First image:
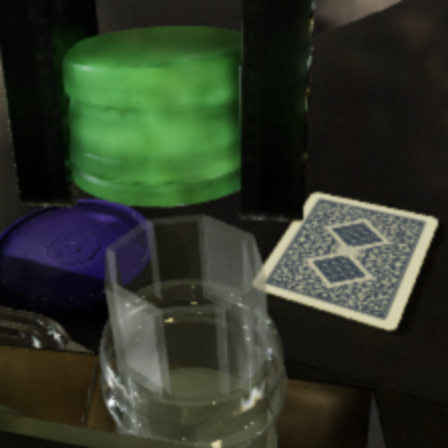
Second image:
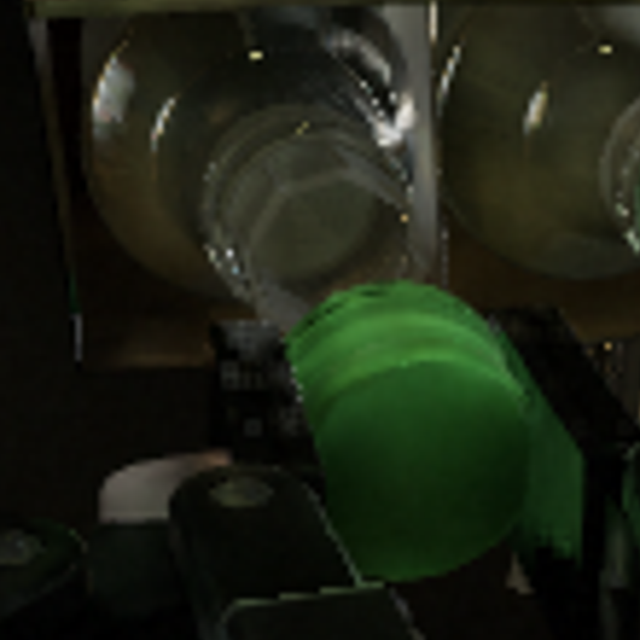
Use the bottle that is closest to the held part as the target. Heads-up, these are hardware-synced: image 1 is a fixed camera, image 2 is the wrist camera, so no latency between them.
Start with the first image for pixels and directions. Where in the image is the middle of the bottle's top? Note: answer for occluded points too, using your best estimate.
(180, 260)

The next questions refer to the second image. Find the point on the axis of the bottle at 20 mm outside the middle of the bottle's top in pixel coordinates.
(373, 316)

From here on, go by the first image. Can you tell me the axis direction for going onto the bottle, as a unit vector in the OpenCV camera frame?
[0.15, 0.87, 0.47]

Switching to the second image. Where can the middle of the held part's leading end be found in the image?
(383, 388)

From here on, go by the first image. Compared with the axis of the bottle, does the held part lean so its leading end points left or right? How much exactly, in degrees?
3° left

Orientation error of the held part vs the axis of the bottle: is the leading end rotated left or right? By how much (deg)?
3° left

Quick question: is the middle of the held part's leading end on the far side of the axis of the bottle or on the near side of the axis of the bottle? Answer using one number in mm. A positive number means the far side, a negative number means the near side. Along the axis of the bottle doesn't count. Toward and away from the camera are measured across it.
13.1

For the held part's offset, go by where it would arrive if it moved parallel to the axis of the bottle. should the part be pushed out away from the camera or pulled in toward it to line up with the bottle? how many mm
pulled in toward the camera, 13.1 mm

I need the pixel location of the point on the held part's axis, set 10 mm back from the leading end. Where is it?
(159, 98)

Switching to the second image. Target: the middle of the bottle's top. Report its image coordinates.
(337, 260)

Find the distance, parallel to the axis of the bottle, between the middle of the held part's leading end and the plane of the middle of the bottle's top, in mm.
5.6 mm

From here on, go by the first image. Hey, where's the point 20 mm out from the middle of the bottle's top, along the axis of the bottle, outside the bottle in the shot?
(167, 116)

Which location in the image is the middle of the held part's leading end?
(162, 168)

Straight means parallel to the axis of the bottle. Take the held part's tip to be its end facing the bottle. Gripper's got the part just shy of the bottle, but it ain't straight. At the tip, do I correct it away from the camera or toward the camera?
Away

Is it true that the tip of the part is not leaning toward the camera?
No

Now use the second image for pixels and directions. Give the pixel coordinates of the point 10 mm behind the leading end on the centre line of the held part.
(402, 437)

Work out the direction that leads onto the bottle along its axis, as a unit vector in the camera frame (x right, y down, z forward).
[-0.06, -0.24, 0.97]

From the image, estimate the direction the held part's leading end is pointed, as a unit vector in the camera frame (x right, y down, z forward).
[-0.05, -0.39, 0.92]

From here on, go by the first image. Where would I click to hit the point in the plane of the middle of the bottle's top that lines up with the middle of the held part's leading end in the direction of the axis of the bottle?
(166, 202)

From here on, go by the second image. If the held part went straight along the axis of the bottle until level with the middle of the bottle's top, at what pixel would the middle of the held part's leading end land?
(373, 370)

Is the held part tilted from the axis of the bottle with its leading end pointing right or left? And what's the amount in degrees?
0°
